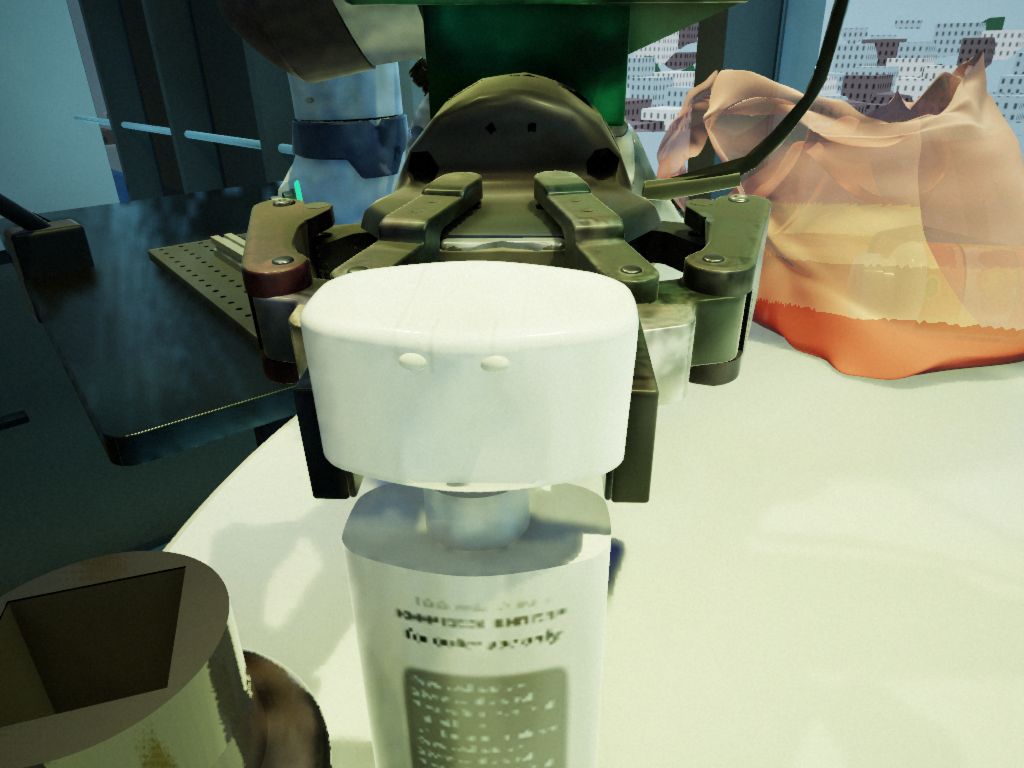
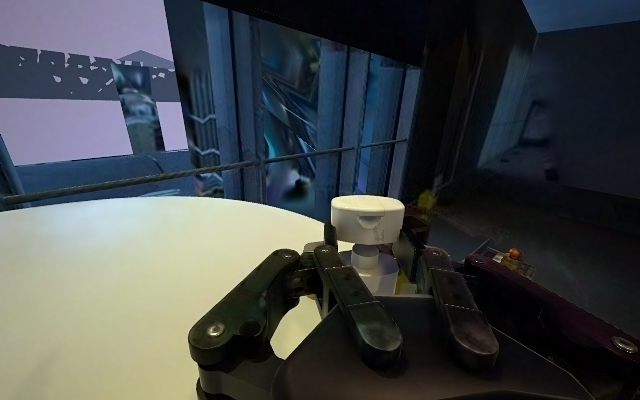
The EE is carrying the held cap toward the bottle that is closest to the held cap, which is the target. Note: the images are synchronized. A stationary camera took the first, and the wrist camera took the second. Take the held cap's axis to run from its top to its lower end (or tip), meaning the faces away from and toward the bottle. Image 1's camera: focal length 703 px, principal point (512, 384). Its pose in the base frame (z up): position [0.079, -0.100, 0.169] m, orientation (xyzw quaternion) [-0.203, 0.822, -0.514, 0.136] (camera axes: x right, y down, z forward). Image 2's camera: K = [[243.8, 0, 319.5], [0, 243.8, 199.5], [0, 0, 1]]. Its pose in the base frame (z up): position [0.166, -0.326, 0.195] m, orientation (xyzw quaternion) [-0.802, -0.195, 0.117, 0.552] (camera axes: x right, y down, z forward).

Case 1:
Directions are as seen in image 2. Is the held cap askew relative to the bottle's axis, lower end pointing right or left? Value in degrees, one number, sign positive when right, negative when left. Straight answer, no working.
1

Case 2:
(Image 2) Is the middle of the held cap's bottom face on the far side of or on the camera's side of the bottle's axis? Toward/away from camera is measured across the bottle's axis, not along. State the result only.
far side

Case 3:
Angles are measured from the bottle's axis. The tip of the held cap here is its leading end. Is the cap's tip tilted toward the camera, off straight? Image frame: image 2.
Yes.

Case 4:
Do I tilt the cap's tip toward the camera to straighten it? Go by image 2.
No.
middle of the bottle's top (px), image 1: (475, 467)
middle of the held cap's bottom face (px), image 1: (475, 433)
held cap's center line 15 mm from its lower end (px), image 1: (472, 347)
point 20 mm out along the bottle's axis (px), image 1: (471, 358)
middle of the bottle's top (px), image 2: (365, 249)
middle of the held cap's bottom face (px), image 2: (364, 234)
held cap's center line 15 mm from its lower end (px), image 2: (366, 213)
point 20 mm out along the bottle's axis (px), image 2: (368, 222)
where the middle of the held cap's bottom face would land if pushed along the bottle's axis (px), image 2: (363, 245)
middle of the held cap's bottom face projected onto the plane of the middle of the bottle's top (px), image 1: (477, 482)
